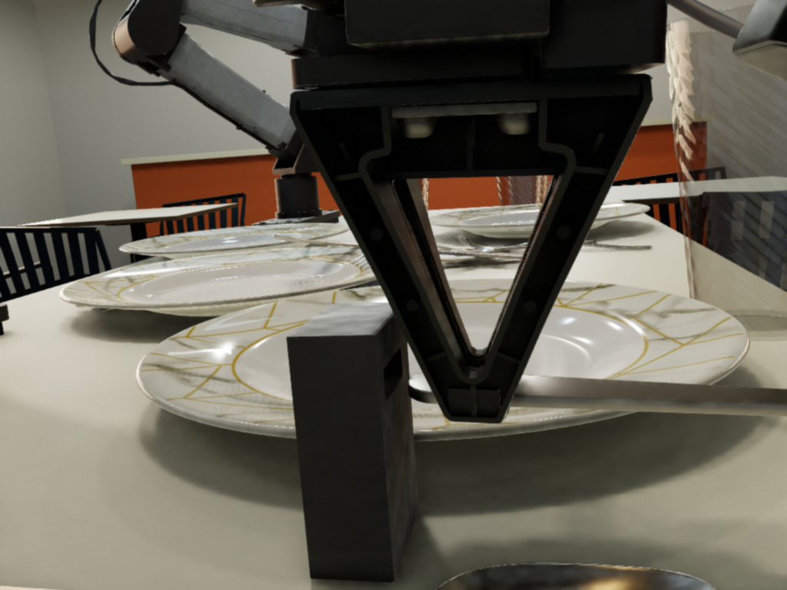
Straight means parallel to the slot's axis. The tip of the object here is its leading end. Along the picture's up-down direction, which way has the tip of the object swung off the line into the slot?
Upward
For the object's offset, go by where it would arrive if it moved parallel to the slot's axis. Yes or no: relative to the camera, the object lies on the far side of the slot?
Yes
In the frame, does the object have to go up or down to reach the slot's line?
It has to go up in the frame.
